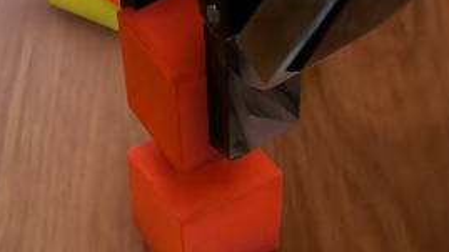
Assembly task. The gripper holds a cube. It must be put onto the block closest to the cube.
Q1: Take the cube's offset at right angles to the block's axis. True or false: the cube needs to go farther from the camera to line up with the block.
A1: False
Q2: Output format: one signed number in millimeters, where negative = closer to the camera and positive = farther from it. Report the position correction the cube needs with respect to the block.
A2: -4.0
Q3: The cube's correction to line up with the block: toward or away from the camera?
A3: Toward
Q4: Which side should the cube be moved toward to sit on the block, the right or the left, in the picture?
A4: left
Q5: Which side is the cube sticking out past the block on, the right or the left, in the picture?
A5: right
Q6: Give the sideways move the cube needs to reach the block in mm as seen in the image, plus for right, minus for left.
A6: -1.0 mm
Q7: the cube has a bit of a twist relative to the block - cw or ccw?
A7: cw
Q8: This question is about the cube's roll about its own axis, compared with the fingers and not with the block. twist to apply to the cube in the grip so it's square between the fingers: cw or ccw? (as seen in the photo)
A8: ccw
